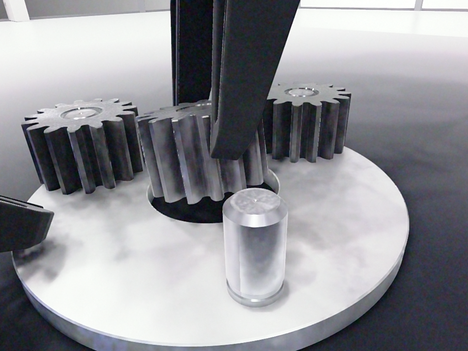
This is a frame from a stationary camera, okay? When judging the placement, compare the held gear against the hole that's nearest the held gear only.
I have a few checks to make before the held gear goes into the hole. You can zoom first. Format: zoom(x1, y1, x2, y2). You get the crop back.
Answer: zoom(110, 60, 360, 310)
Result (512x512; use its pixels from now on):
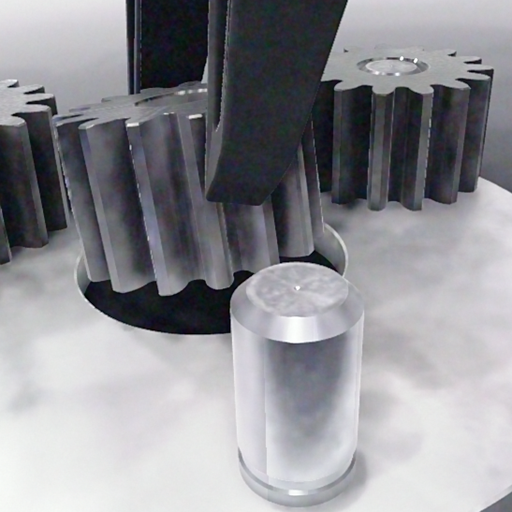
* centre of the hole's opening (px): (211, 255)
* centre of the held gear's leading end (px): (204, 245)
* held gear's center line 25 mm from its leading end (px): (181, 104)
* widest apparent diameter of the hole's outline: 270 px
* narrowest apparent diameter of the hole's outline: 133 px
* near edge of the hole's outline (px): (217, 333)
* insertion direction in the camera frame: [0.03, 0.88, 0.47]
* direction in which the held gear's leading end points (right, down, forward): [0.13, 0.93, 0.33]
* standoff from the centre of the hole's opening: 5 mm
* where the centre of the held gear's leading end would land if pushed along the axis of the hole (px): (206, 270)
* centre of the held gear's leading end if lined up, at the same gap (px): (210, 230)

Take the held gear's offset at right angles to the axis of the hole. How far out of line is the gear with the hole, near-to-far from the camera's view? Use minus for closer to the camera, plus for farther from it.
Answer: -6 mm

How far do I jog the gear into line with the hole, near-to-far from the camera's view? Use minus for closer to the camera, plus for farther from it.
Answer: +6 mm

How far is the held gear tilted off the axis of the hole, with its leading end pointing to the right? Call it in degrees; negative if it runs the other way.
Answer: 5.3

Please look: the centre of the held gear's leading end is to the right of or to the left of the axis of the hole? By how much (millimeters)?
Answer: left, 1 mm

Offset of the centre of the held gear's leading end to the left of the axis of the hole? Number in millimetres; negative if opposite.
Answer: 1

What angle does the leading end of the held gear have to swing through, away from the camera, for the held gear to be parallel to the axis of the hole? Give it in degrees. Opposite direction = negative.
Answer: 9.2

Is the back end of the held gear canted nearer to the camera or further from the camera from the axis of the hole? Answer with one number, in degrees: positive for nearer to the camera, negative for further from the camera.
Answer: -9.2
